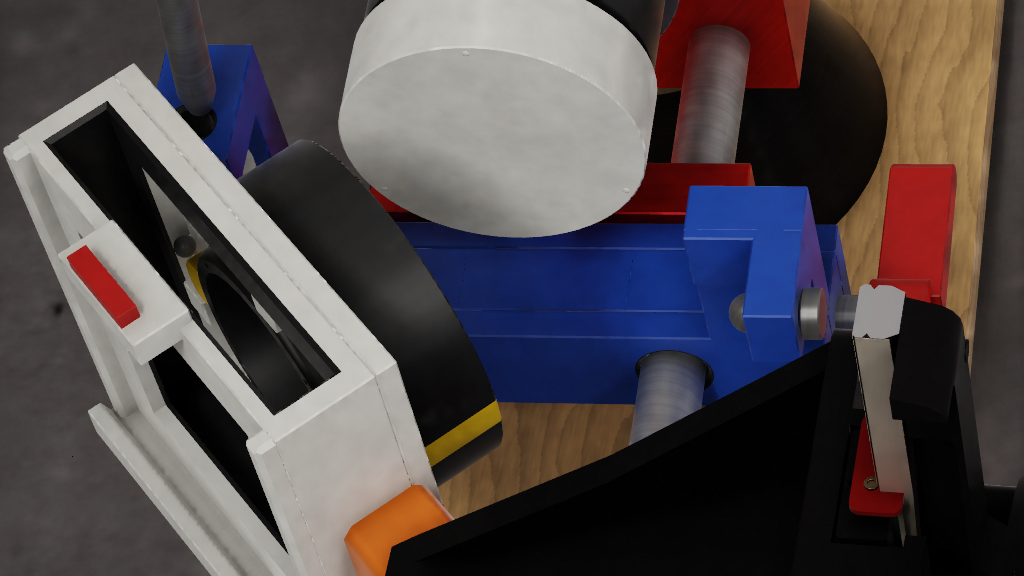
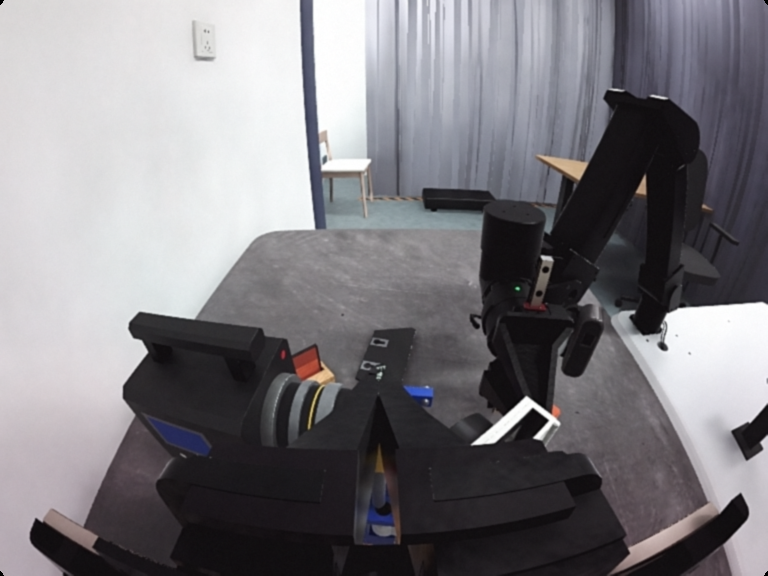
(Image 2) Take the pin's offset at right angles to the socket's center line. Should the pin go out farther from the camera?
No
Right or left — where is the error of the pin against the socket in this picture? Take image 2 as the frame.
Left
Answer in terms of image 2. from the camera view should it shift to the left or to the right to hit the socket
to the right
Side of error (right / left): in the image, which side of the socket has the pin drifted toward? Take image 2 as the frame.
Left
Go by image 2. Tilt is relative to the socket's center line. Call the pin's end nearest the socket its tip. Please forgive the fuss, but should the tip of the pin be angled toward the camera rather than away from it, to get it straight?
No
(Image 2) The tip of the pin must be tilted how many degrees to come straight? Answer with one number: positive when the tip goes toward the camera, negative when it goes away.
-6°
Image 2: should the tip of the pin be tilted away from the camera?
yes
